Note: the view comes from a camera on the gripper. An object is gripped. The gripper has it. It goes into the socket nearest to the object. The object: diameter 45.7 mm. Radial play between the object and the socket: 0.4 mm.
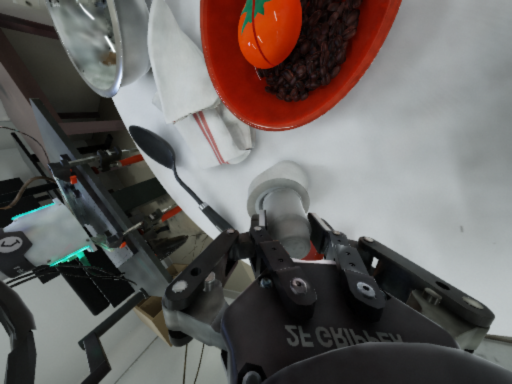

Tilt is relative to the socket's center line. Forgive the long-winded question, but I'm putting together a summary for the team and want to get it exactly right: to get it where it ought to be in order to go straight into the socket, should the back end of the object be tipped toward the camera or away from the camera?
Away
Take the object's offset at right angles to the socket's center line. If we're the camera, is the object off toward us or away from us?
toward us
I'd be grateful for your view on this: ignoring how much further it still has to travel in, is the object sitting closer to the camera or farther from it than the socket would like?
closer
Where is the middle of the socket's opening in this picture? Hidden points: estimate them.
[278, 206]
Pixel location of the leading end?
[282, 204]
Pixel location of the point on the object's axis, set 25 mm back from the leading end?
[285, 216]
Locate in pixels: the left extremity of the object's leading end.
[263, 208]
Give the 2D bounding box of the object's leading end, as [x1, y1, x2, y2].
[262, 187, 302, 221]
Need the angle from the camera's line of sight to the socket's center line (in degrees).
37
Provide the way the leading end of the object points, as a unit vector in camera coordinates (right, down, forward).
[0.03, -0.41, 0.91]
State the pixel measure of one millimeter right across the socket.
0.8
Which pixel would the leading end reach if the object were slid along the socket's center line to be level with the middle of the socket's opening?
[281, 203]
